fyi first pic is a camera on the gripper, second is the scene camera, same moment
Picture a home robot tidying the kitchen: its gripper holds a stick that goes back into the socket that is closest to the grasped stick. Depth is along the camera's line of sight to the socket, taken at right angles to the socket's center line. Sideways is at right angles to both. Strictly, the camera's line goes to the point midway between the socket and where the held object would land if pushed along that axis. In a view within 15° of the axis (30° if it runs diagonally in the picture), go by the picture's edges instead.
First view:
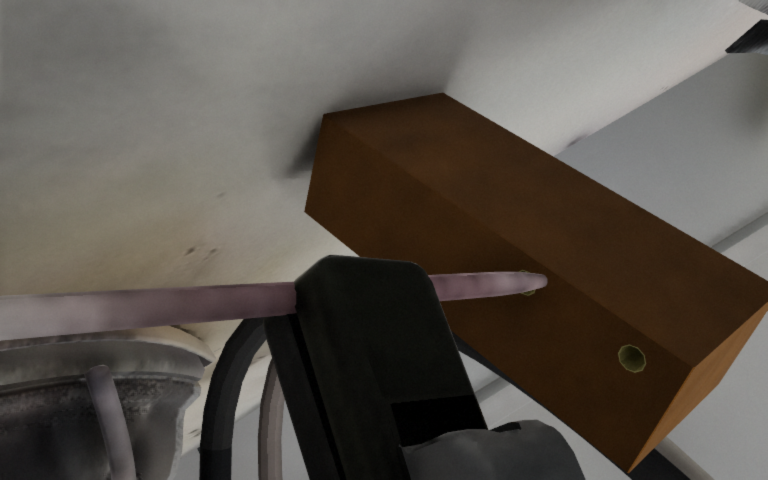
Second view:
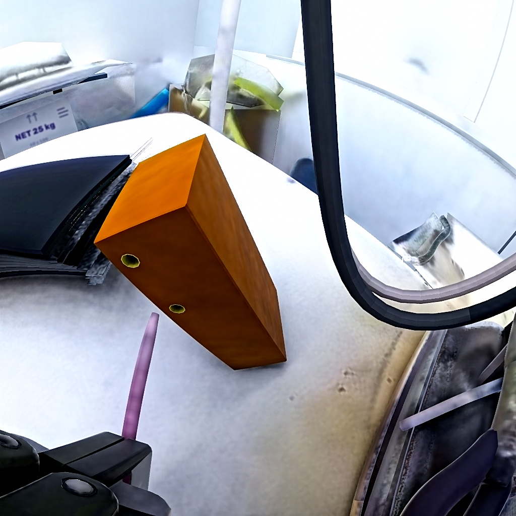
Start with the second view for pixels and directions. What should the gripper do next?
Swing the stick's rear end 6 degrees right and 13 degrees to the near side, pivoting on its leading end. Move the stick 6.9 mm right. Then slide it straight in.
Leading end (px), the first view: x=541, y=280
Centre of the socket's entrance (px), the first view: x=525, y=282
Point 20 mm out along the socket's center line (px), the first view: x=464, y=314
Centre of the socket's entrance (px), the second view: x=177, y=308
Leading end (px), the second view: x=155, y=313
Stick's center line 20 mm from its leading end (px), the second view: x=140, y=373
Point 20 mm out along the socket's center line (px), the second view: x=171, y=364
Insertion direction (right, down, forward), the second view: [-0.08, -0.73, 0.68]
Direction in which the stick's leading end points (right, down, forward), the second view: [0.11, -0.83, 0.54]
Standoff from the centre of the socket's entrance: 3.6 mm
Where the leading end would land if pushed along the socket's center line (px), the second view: x=157, y=304
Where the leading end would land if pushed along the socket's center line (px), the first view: x=551, y=275
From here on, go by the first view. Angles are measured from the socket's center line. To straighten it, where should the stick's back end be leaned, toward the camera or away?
It should be leaned away from the camera.
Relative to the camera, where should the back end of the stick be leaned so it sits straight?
Away from the camera
